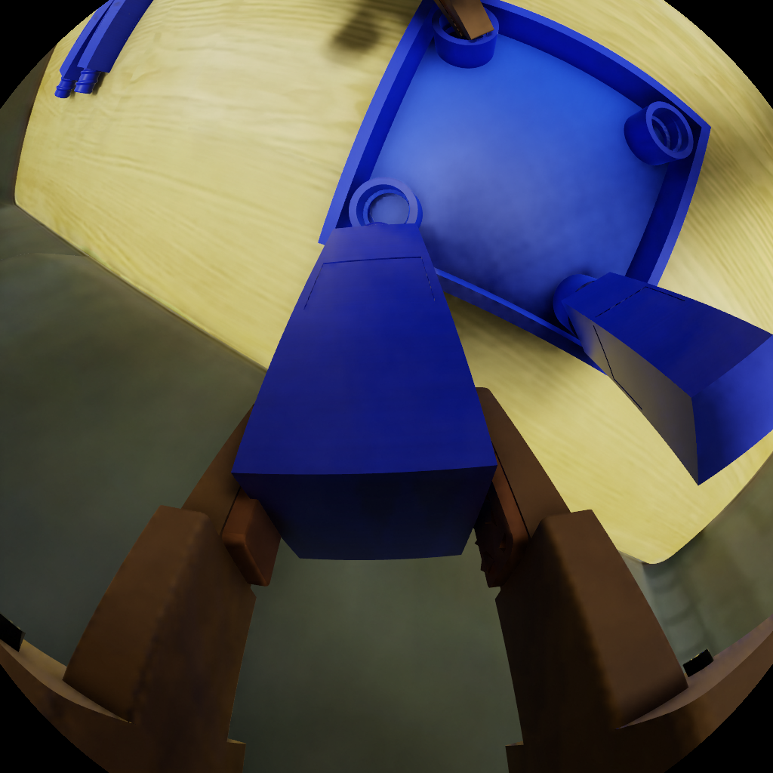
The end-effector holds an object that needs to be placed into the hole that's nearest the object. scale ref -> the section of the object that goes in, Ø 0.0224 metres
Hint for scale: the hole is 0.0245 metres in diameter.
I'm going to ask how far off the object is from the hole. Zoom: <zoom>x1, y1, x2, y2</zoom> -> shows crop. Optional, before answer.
<zoom>220, 110, 440, 330</zoom>
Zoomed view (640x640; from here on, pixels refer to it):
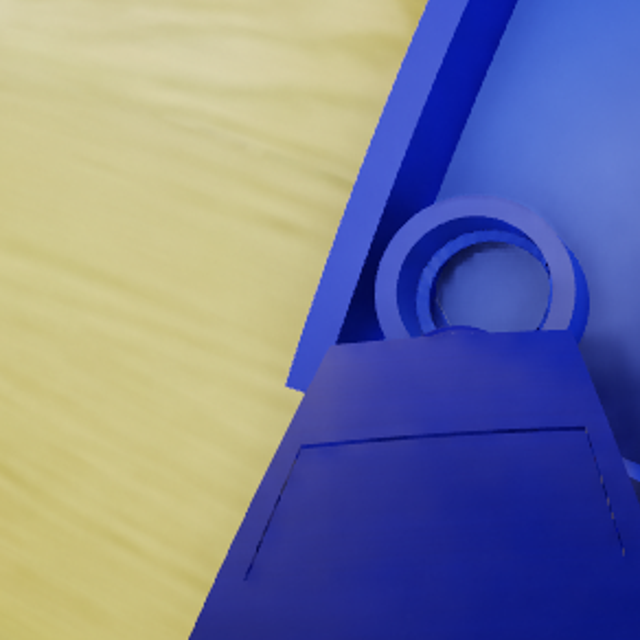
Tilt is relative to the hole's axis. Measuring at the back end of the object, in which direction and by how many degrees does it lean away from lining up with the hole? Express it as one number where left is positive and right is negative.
-11°
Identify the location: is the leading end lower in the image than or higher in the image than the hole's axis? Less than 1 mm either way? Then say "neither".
Lower
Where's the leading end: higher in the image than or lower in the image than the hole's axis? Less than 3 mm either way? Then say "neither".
Lower
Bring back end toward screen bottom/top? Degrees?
Toward screen top, 16°
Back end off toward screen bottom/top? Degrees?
Toward screen bottom, 16°
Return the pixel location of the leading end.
(459, 387)
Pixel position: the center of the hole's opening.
(473, 291)
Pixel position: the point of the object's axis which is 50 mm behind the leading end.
(454, 525)
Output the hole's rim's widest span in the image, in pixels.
157 px
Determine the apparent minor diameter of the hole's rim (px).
150 px
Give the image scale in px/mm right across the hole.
6.4
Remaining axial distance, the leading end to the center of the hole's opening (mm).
Unclear from nearly end-on: probably 2 to 19 mm. A side view would settle it.
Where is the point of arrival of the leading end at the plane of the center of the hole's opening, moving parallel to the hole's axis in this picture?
(466, 386)
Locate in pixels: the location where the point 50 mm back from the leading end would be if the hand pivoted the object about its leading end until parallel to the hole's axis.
(353, 394)
